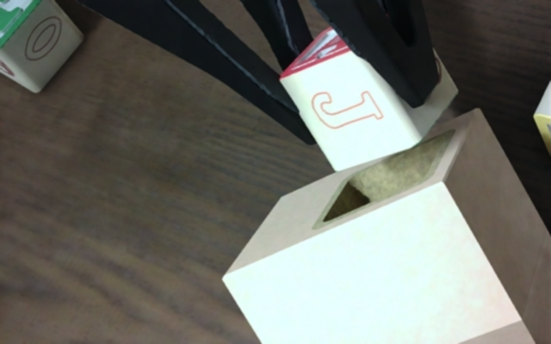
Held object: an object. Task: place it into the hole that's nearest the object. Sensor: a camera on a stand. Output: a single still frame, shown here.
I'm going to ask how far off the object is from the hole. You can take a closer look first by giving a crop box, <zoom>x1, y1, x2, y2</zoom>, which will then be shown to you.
<zoom>221, 0, 551, 330</zoom>
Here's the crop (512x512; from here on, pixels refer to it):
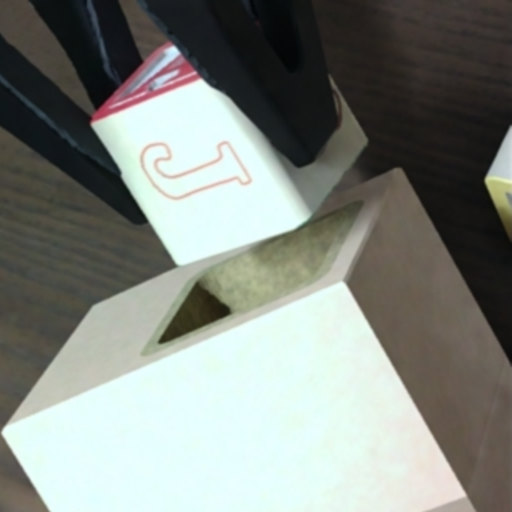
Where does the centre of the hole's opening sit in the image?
[254, 276]
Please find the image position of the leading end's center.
[273, 203]
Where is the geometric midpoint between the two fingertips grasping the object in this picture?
[239, 178]
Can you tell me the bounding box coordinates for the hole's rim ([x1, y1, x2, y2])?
[153, 207, 351, 348]
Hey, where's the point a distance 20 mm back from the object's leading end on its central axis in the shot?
[215, 108]
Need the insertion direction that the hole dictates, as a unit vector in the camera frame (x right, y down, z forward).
[0.50, 0.84, 0.20]
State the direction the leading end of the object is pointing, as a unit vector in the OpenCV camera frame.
[0.52, 0.81, 0.27]
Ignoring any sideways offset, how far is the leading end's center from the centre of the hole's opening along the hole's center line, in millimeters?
9.8 mm
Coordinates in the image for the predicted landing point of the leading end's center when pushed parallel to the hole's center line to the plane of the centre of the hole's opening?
[300, 251]
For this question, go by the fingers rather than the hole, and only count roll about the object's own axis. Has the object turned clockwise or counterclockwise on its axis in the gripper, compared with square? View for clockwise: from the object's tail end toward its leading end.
Clockwise
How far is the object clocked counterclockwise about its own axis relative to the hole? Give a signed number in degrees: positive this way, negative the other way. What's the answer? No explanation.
-15
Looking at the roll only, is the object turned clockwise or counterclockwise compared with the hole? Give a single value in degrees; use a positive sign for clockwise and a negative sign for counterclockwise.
15
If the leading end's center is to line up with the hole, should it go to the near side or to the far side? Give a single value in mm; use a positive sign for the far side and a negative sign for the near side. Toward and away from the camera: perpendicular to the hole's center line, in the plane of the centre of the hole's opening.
0.8
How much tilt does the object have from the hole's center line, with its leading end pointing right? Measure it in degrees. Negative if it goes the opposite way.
2
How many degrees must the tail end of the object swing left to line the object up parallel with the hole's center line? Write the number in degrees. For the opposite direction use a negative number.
-2
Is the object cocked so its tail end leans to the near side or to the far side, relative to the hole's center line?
Near side
